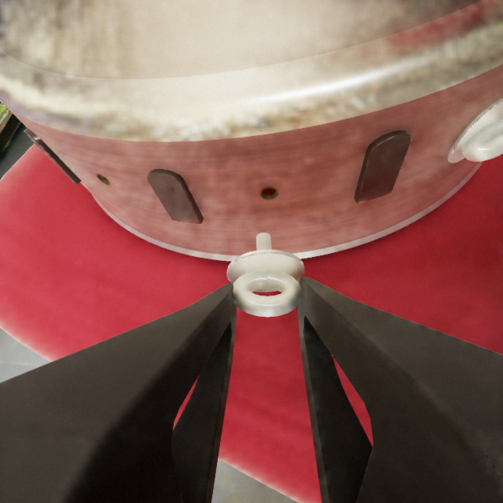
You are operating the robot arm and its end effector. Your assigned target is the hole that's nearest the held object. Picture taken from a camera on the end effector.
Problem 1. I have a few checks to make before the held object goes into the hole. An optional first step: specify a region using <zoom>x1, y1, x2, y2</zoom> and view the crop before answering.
<zoom>170, 170, 340, 340</zoom>
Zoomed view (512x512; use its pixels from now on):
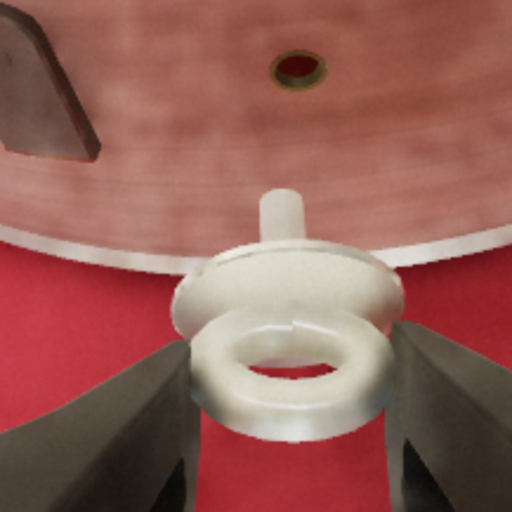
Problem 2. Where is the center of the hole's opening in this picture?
(298, 72)
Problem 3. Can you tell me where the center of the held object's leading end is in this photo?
(281, 202)
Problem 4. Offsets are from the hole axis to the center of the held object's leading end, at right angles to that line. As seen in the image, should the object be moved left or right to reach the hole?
Right
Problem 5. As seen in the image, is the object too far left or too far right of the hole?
Too far left
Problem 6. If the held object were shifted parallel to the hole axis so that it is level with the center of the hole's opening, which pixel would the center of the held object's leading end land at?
(277, 86)
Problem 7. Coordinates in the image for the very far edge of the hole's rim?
(298, 88)
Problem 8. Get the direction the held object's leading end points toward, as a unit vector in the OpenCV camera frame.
[-0.02, -0.82, 0.57]
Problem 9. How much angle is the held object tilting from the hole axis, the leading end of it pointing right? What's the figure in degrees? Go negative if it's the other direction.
-1
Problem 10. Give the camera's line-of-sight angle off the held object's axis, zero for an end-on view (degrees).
52°
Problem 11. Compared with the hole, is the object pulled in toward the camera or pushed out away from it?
Pushed out
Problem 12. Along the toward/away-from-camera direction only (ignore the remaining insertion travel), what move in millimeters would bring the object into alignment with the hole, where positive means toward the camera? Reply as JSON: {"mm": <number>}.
{"mm": 3}
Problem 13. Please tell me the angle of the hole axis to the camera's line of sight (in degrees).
49°
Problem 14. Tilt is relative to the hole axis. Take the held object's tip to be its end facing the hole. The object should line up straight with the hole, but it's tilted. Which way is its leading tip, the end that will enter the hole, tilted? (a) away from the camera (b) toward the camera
a
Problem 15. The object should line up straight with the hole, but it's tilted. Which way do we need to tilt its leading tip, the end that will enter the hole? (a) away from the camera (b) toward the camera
b
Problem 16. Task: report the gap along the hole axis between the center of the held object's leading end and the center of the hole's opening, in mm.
19 mm
